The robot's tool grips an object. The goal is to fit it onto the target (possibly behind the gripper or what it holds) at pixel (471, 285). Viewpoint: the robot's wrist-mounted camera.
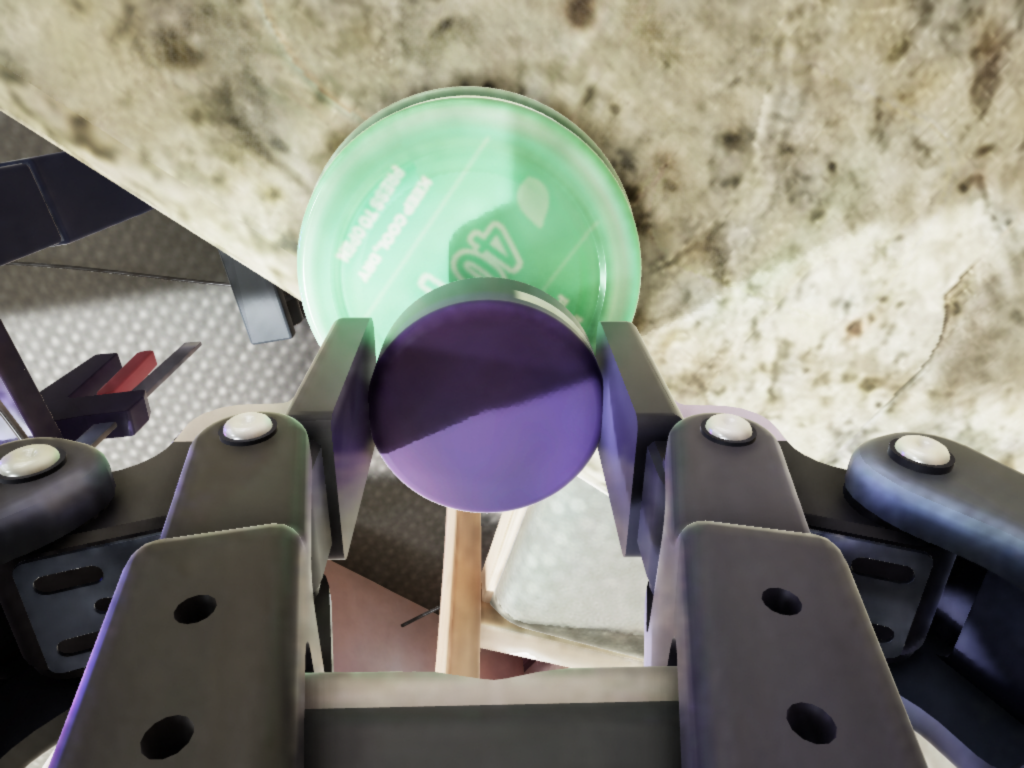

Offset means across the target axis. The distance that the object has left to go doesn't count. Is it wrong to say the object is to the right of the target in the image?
No
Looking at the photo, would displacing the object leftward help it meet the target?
Yes
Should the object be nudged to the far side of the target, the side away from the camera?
No
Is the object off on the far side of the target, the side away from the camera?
Yes
